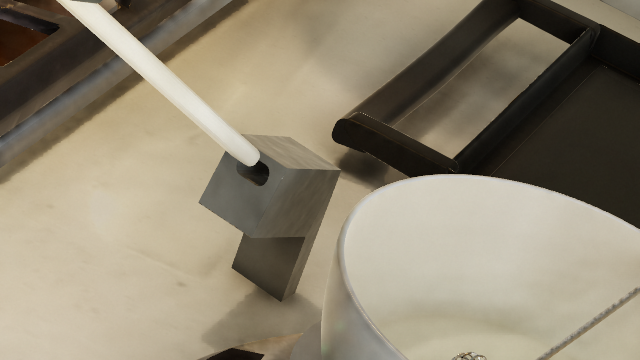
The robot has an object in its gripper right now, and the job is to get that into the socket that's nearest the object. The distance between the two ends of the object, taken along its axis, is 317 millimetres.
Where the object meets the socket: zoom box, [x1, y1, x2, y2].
[190, 90, 310, 210]
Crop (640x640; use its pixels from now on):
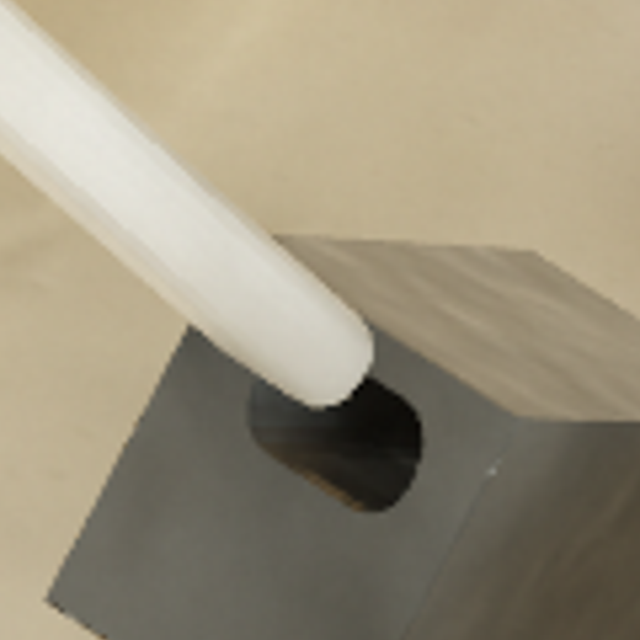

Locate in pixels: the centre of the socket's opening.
(335, 426)

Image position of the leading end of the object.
(308, 348)

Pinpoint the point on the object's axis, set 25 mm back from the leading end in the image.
(174, 236)

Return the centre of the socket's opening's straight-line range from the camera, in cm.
107.8 cm

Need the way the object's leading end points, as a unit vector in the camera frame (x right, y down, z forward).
[0.40, 0.34, 0.85]

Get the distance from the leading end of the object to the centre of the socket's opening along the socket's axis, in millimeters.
4.8

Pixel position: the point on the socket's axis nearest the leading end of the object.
(308, 425)

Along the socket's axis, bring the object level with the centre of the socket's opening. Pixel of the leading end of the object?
(335, 349)

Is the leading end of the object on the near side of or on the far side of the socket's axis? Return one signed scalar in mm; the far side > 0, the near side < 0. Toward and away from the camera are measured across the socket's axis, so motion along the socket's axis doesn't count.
0.3

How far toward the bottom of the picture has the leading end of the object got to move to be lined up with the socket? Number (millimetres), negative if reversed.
6.1

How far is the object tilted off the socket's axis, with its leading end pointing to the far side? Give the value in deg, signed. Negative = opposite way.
-1

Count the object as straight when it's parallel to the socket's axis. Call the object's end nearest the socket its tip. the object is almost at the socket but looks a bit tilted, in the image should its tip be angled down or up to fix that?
its tip should be angled up.
